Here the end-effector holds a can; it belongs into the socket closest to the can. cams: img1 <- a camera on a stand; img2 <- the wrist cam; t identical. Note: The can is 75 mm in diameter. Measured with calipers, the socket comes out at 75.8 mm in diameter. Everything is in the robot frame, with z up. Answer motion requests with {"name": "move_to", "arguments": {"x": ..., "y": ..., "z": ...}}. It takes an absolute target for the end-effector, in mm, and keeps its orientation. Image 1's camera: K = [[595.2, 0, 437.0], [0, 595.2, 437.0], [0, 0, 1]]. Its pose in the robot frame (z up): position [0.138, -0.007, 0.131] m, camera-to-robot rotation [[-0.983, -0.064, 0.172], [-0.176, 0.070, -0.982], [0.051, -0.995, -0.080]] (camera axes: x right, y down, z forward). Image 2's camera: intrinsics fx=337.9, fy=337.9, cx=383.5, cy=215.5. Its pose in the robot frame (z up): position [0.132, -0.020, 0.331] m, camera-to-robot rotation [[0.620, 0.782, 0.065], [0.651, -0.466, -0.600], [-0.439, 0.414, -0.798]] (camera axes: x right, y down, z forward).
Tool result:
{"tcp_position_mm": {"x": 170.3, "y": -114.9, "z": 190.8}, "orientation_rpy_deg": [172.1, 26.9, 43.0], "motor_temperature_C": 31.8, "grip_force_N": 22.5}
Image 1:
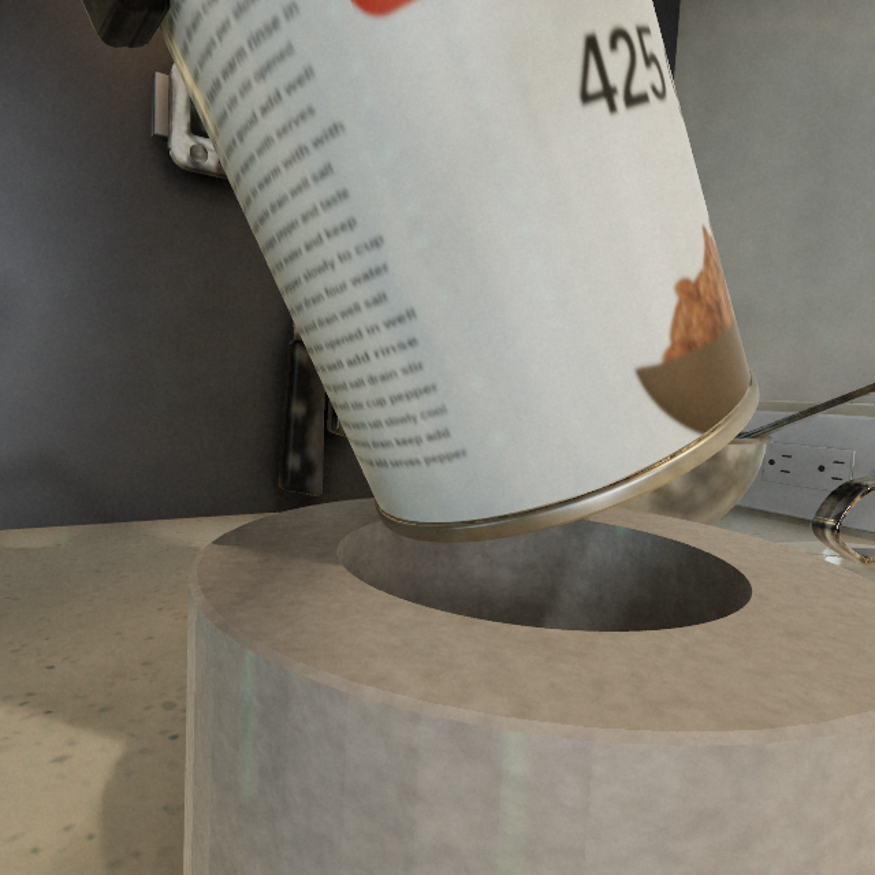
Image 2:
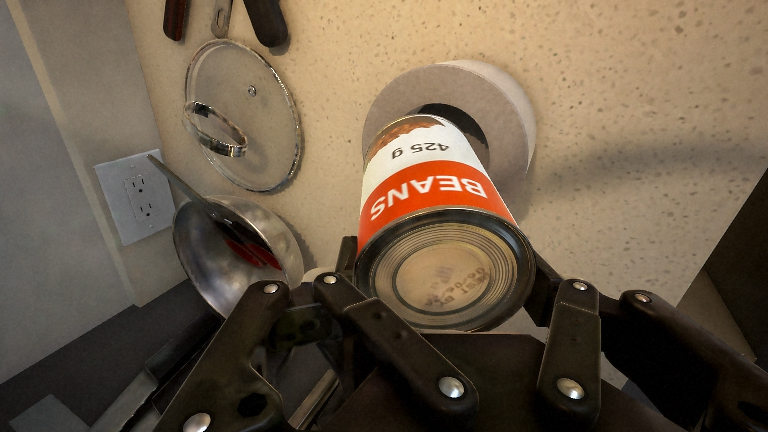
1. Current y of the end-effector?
-114.9

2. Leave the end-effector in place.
{"name": "move_to", "arguments": {"x": 170.3, "y": -114.9, "z": 190.8}}

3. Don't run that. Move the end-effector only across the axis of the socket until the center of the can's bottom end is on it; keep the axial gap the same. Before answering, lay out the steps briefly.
Now at {"x": 170.3, "y": -114.9, "z": 190.8}
Move by {"x": 2.2, "y": 5.3, "z": 0.0}
x: 170.3 + 2.2 = 172.5
y: -114.9 + 5.3 = -109.6
z: 190.8 + 0.0 = 190.8
So: {"name": "move_to", "arguments": {"x": 172.5, "y": -109.6, "z": 190.8}}
